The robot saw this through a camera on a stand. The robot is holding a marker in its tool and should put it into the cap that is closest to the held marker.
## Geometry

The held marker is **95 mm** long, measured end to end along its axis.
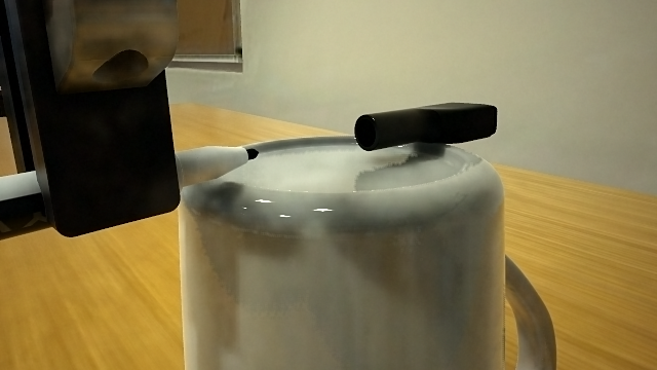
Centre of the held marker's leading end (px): (259, 152)
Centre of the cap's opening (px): (365, 133)
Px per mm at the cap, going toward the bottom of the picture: 3.8
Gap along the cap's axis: 34 mm
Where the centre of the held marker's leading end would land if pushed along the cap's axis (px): (370, 133)
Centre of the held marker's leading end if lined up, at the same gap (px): (255, 151)
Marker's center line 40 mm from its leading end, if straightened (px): (67, 184)
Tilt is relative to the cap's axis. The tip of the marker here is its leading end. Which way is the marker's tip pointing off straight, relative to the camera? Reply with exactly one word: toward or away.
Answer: away
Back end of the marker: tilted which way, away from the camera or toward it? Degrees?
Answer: Toward the camera, 3.2°
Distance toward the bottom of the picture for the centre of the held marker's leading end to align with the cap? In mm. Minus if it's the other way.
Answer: 0
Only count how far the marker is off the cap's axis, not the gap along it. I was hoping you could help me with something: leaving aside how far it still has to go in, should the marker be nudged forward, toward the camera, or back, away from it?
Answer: back
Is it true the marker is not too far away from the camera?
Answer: Yes
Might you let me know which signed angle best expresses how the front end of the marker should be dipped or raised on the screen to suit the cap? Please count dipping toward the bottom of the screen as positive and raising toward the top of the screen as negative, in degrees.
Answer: +2.3°
